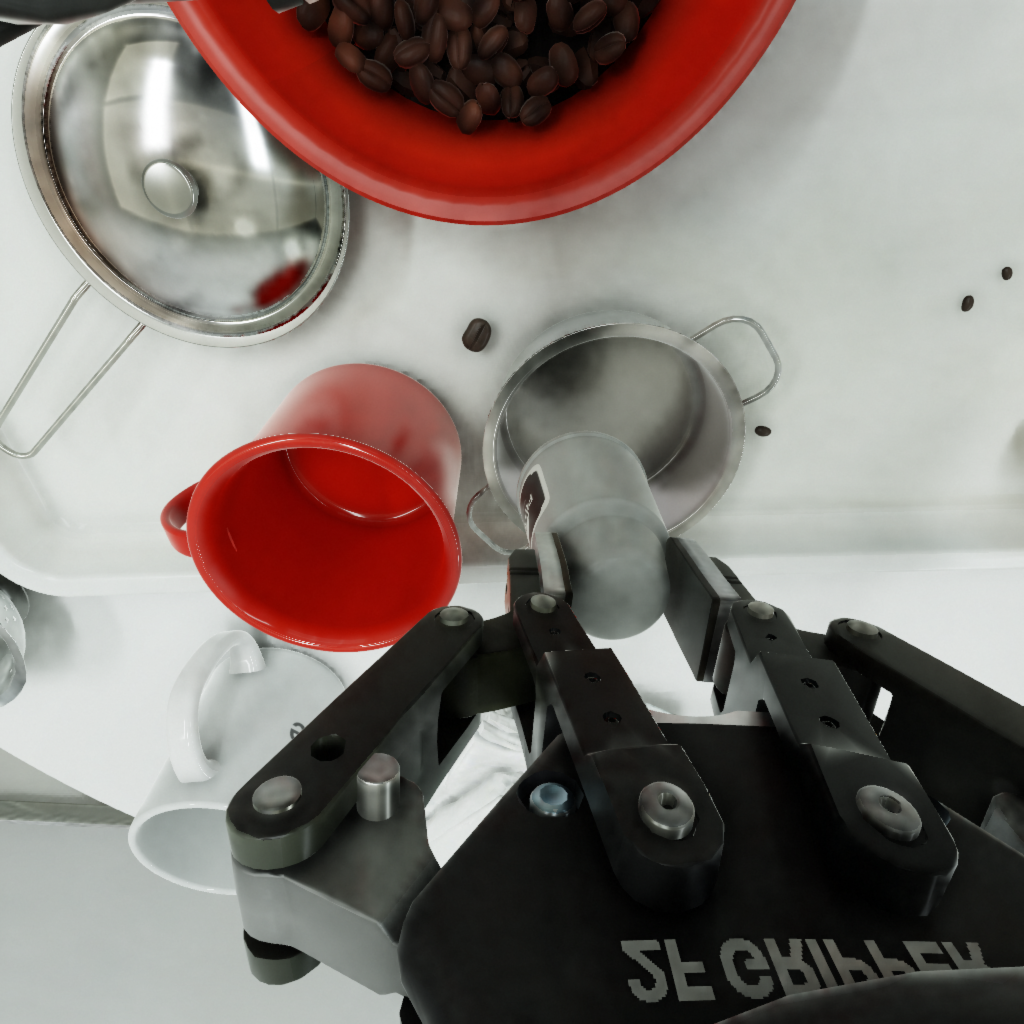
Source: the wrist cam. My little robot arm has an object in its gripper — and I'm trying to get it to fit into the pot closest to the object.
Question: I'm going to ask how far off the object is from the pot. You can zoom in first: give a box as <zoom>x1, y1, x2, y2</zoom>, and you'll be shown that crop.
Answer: <zoom>330, 150, 950, 770</zoom>
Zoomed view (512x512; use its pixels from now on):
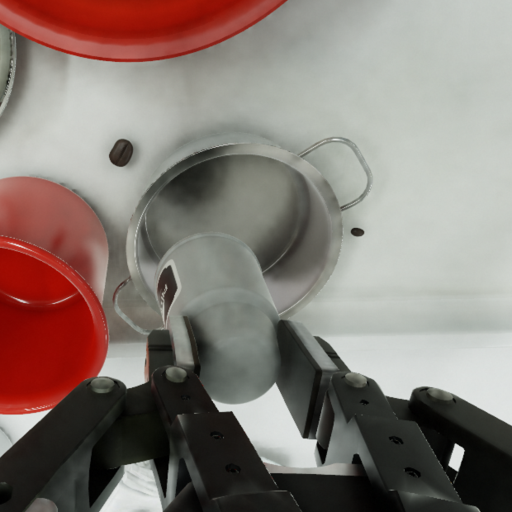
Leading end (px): [207, 283]
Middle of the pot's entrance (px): [233, 250]
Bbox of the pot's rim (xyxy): [135, 152, 333, 330]
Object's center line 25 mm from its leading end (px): [216, 308]
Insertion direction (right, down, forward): [-0.01, -0.55, 0.83]
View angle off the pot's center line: 29.5 degrees
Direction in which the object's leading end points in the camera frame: [-0.03, -0.42, 0.91]
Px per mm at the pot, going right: 2.2
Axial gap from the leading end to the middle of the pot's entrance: 1.70 cm
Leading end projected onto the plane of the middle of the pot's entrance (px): [203, 263]
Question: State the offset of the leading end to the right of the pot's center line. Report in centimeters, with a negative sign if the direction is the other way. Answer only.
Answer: -1.45
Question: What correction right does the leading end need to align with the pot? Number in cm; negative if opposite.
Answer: 1.45
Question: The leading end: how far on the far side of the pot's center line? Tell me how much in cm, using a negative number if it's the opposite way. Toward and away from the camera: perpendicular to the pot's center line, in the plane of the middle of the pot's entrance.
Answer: 0.28
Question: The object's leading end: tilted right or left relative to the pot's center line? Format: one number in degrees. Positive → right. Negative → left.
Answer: -3.7
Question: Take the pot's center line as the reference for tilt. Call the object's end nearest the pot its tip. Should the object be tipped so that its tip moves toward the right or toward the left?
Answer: Its tip should move toward the right.
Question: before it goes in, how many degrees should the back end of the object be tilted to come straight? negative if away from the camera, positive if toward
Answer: -7.7°
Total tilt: 8.6 degrees
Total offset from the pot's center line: 1.47 cm
